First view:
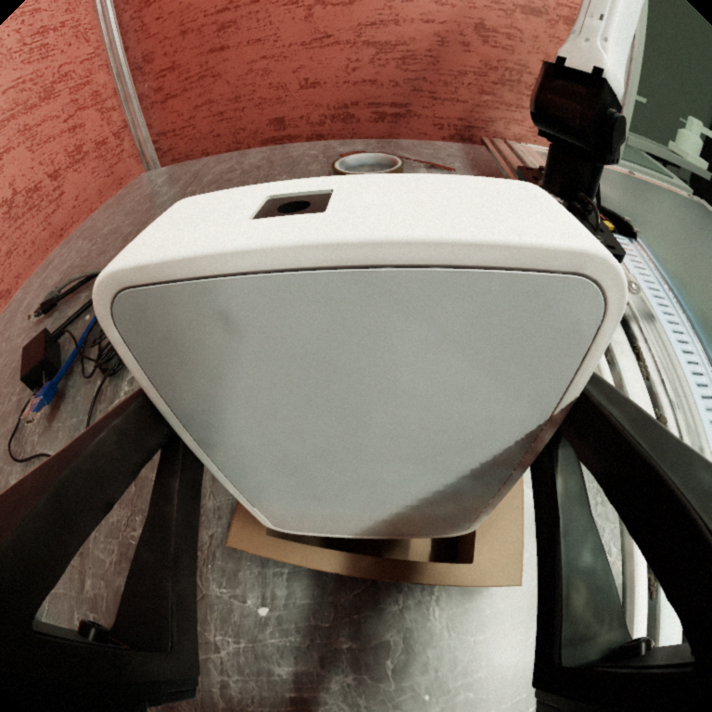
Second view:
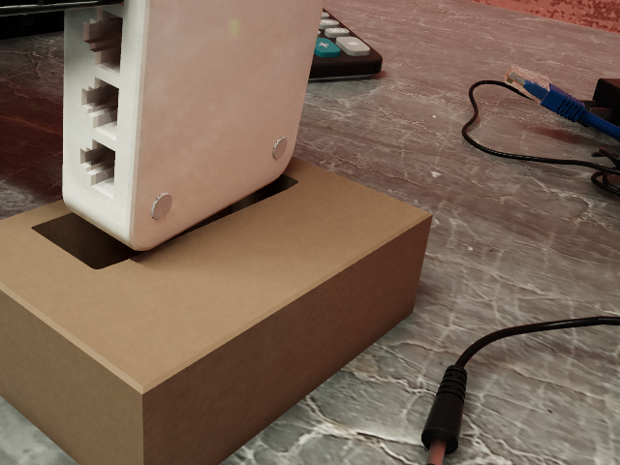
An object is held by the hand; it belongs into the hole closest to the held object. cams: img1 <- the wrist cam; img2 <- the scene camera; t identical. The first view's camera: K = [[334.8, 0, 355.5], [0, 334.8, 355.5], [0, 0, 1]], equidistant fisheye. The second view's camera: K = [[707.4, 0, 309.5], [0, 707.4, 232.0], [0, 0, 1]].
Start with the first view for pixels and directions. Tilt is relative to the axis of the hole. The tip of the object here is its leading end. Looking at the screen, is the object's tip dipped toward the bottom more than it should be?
Yes

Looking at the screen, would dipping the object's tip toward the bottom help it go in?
No

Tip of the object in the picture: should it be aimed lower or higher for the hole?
higher

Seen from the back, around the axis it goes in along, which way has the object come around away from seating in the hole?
Counterclockwise

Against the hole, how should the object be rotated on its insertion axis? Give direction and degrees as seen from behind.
Clockwise 7°

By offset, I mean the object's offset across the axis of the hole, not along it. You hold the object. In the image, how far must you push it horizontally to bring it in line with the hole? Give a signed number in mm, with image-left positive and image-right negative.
-0.7 mm

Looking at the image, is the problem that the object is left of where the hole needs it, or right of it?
It's left of it.

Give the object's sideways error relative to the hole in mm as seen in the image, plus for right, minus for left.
-0.7 mm

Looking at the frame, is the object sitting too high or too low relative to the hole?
Too high
